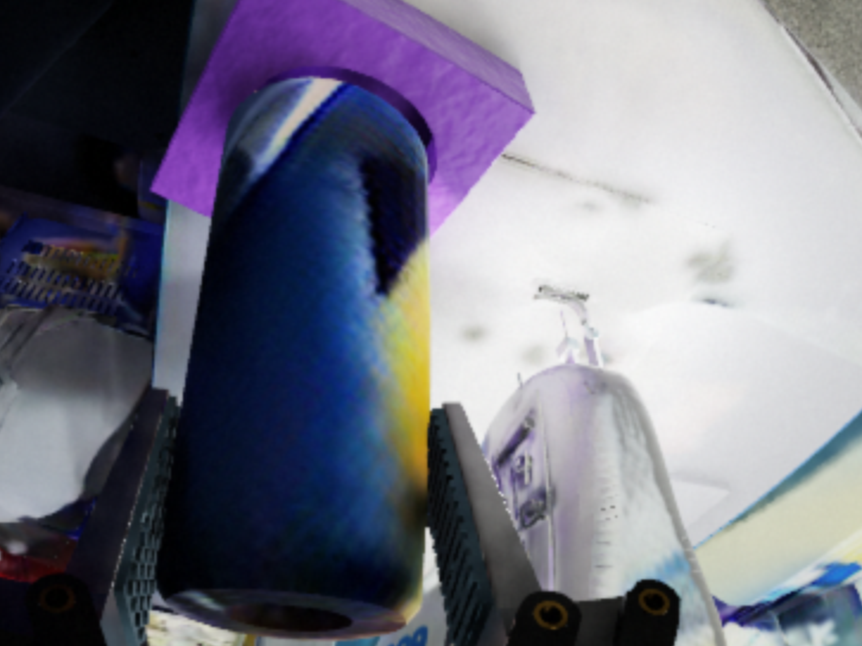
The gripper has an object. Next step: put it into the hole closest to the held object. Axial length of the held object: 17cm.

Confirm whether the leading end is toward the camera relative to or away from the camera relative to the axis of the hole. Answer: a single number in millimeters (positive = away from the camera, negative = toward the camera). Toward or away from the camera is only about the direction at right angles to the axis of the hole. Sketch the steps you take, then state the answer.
Leading end at [328, 150], hole at [341, 145]
Gap along the axis ≈ 9.7 mm
Pushed straight in, it lands at [330, 137]
Its miss has a component of 6.0 px toward the camera
Scale that way ≈ 2.16 px/mm
Offset = 6.0 / 2.16 = 2.8 mm
Answer: -2.8
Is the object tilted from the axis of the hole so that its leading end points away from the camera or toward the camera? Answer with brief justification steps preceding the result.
Leading end at [328, 150]
50 mm back along its center line: [326, 239]
If it were straight, that would be at [314, 231]
The difference has a component of 6.5 px away from the camera
At about 2.39 px/mm, that's 6.5 / 2.39 = 2.7 mm
Its rear end leans asin(2.7 / 50) = 3° that way, so its leading end points toward the camera
Answer: Toward
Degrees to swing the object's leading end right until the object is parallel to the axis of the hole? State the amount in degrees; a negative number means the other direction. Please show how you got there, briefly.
Leading end at [328, 150]
50 mm back along its center line: [326, 239]
If it were straight, that would be at [314, 231]
The difference has a component of 12.7 px right
At about 3.1 px/mm, that's 12.7 / 3.1 = 4.1 mm
Its rear end leans asin(4.1 / 50) = 5° that way, so its leading end points left
Answer: 5
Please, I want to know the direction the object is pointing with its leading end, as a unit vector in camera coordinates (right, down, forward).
[0.02, -0.70, 0.71]
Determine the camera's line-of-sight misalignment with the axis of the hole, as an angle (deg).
31 deg
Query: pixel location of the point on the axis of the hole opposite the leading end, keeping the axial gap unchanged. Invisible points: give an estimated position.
[339, 157]
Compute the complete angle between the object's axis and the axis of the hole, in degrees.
6 deg
